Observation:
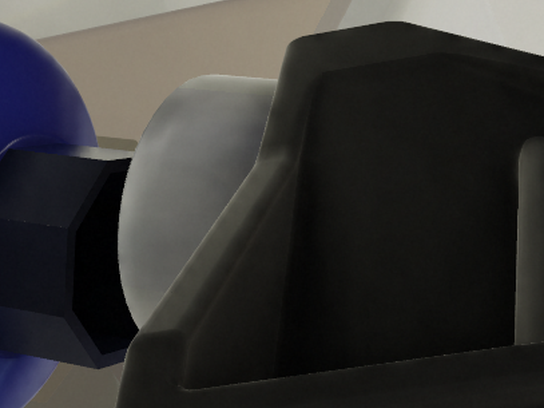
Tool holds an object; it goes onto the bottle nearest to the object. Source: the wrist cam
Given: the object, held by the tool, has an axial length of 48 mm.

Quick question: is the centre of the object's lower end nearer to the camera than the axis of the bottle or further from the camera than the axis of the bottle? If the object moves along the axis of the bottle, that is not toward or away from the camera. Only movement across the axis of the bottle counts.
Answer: nearer

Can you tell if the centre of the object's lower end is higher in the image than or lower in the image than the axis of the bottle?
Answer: higher

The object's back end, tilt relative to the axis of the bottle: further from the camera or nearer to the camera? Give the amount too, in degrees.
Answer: 0°
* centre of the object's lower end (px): (196, 212)
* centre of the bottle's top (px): (127, 260)
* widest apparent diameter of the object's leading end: 282 px
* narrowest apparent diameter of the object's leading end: 146 px
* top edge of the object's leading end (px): (217, 74)
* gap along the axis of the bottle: 10.1 mm
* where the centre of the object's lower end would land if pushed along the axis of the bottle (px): (118, 201)
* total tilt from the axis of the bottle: 0°
